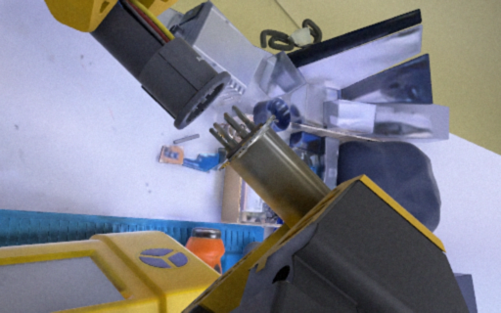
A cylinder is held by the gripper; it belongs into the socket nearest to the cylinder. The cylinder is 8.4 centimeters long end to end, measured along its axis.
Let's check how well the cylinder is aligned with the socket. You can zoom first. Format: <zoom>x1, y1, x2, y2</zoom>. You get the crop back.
<zoom>160, 60, 330, 230</zoom>
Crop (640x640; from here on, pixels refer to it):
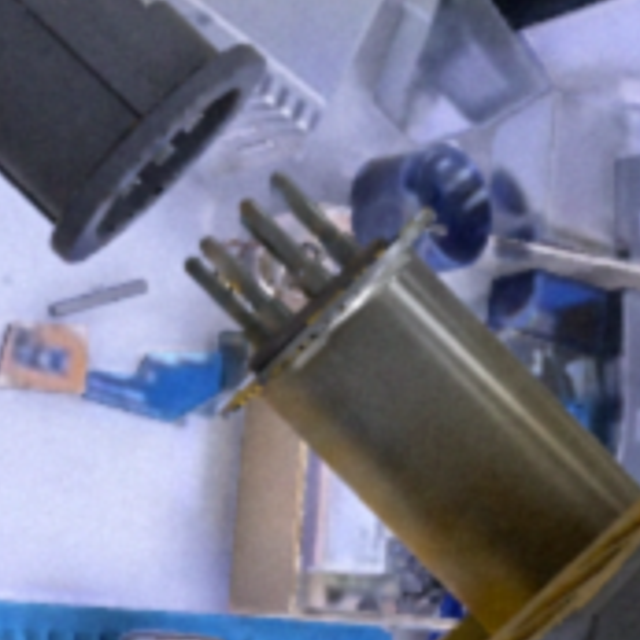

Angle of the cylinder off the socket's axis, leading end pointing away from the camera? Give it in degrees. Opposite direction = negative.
-1

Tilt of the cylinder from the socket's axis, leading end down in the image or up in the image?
Up

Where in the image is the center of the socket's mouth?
(168, 163)

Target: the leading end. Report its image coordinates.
(231, 216)

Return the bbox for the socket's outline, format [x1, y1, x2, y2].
[96, 89, 239, 235]

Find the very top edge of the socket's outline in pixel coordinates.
(239, 90)

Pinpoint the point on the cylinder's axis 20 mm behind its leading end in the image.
(374, 362)

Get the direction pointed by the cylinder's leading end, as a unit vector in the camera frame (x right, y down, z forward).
[-0.70, -0.72, -0.04]

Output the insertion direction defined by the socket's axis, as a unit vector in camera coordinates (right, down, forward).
[-0.72, -0.70, -0.01]

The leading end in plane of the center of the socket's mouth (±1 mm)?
No

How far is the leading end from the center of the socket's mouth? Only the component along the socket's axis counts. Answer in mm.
9.8 mm

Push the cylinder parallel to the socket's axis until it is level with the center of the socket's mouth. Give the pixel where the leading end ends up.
(160, 146)

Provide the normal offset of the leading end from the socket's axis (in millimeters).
12.2

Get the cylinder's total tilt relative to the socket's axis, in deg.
2
